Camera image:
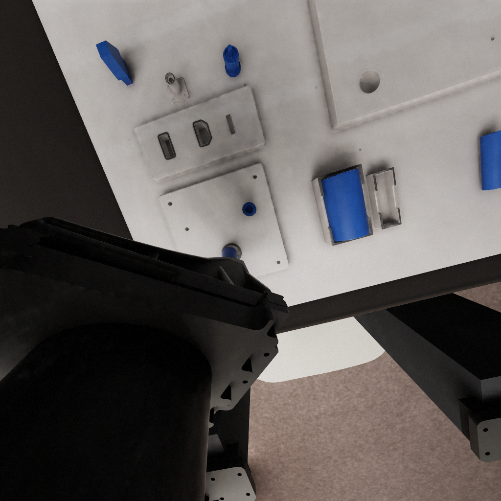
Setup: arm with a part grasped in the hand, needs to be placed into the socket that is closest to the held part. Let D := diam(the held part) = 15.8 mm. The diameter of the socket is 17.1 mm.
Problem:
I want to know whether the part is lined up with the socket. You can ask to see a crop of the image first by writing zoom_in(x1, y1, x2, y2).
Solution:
zoom_in(170, 220, 270, 320)
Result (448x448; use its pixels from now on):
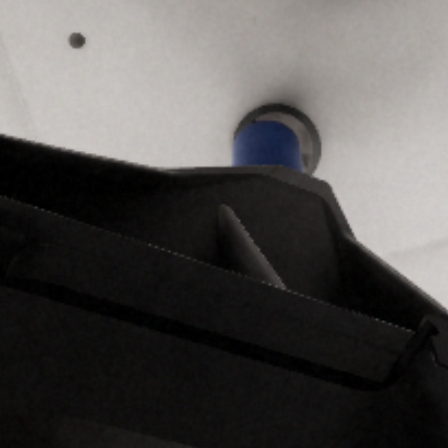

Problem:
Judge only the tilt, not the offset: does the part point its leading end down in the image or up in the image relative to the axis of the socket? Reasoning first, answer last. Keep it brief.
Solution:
Leading end at (266, 150)
10 mm back along its center line: (267, 170)
If it were straight, that would be at (259, 159)
The difference has a component of 11.4 px down in the image
At about 4.42 px/mm, that's 11.4 / 4.42 = 2.6 mm
Its back end leans asin(2.6 / 10) = 15° that way, so its leading end points up in the image
Answer: Up

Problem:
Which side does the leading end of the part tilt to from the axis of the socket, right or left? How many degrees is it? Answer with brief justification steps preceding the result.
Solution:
Leading end at (266, 150)
10 mm back along its center line: (267, 170)
If it were straight, that would be at (259, 159)
The difference has a component of 7.0 px right
At about 4.5 px/mm, that's 7.0 / 4.5 = 1.6 mm
Its back end leans asin(1.6 / 10) = 9° that way, so its leading end points left
Answer: 9° left
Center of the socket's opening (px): (276, 148)
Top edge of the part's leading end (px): (266, 119)
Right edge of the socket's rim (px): (313, 148)
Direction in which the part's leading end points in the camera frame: [-0.12, -0.44, 0.89]
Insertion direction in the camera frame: [0.04, -0.20, 0.98]
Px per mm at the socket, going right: 4.2

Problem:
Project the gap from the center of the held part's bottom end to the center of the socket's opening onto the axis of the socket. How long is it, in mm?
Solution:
Hard to tell when looking along the axis: roughly 0 to 12 mm. A side view would help.
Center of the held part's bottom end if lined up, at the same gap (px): (274, 152)
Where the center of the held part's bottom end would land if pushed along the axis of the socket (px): (269, 145)
